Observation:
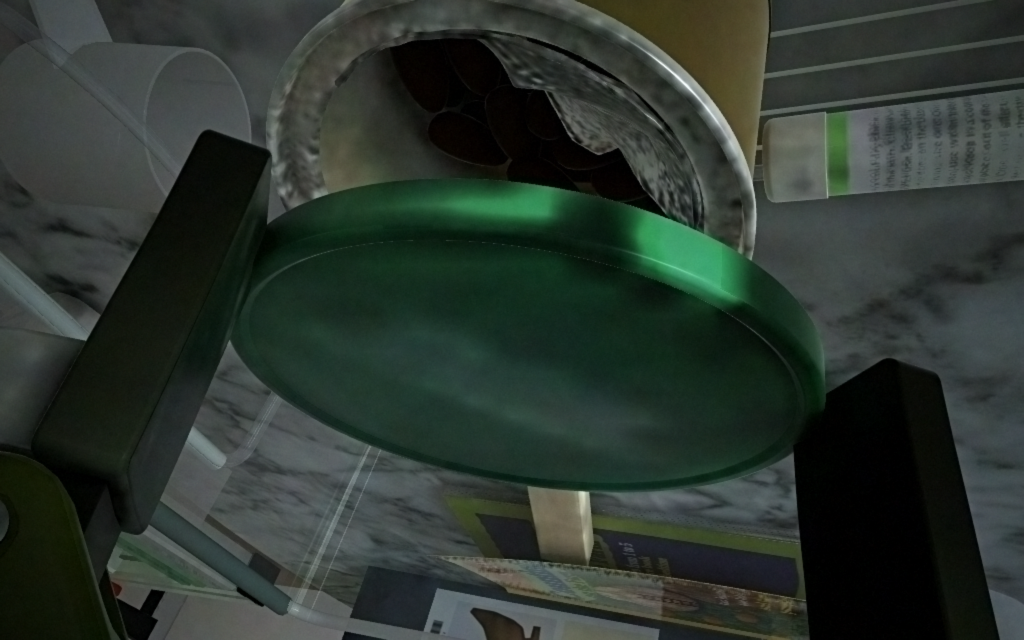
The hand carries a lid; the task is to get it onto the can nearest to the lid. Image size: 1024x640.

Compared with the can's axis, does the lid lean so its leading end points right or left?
left
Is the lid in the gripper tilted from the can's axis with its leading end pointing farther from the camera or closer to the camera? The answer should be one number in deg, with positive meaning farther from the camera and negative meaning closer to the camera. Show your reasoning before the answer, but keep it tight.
If it were straight, the lid would be seen about 56° from end-on
It's seen about 65° from end-on
Its back end leans 65 - 56 = 9° farther from the camera, so its leading end points closer to the camera
Final answer: -9
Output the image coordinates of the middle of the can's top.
(497, 227)
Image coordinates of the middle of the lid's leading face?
(520, 364)
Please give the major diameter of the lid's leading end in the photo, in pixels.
592 px
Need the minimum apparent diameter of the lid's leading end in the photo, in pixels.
270 px
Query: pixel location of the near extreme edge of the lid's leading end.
(609, 197)
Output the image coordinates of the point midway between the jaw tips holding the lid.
(584, 240)
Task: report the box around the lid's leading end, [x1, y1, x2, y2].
[237, 176, 823, 462]
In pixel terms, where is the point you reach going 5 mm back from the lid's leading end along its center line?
(515, 393)
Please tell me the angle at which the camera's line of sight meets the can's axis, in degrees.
47°
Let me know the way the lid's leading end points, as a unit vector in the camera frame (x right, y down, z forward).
[0.16, -0.87, 0.47]
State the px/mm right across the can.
5.7
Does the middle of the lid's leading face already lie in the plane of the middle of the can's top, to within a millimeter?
no
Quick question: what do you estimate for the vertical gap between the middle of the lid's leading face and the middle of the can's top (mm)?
26.1 mm
